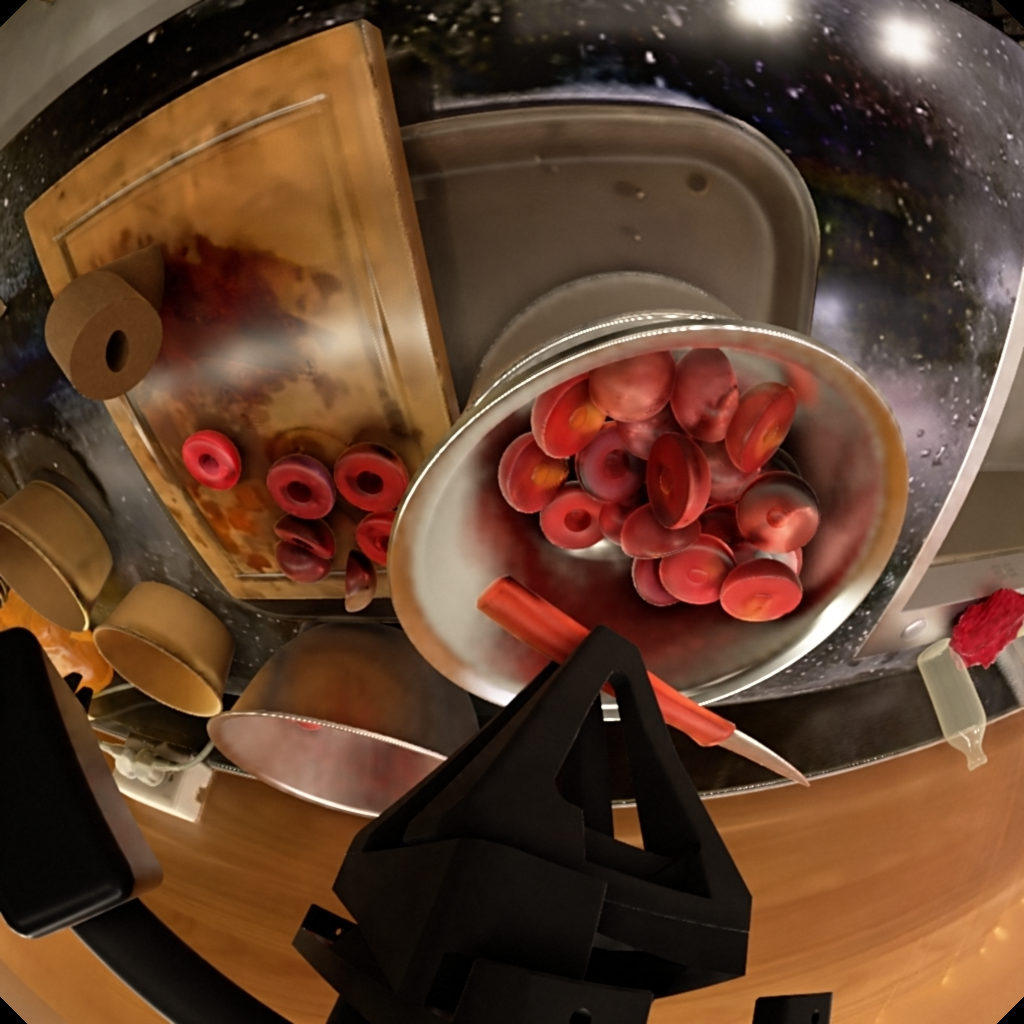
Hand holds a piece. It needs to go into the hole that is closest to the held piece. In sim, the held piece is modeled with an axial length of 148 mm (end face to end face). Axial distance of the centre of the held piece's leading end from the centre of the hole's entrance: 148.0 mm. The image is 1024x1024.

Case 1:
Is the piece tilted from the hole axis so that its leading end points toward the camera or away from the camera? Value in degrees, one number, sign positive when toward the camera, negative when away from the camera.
9
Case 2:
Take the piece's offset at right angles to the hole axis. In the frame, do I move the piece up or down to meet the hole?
down
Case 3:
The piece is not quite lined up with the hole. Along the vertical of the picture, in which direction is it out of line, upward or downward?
Upward
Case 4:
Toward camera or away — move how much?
9.9 mm toward the camera.
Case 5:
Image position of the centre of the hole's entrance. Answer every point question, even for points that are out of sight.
[117, 351]
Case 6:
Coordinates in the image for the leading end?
[486, 589]
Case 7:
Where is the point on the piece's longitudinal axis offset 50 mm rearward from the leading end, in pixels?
[628, 683]
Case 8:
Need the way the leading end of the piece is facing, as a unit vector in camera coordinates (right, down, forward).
[-0.81, -0.58, -0.11]
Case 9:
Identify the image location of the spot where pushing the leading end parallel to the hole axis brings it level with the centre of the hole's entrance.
[165, 326]
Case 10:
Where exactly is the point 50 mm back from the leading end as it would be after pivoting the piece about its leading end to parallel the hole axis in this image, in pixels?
[634, 695]
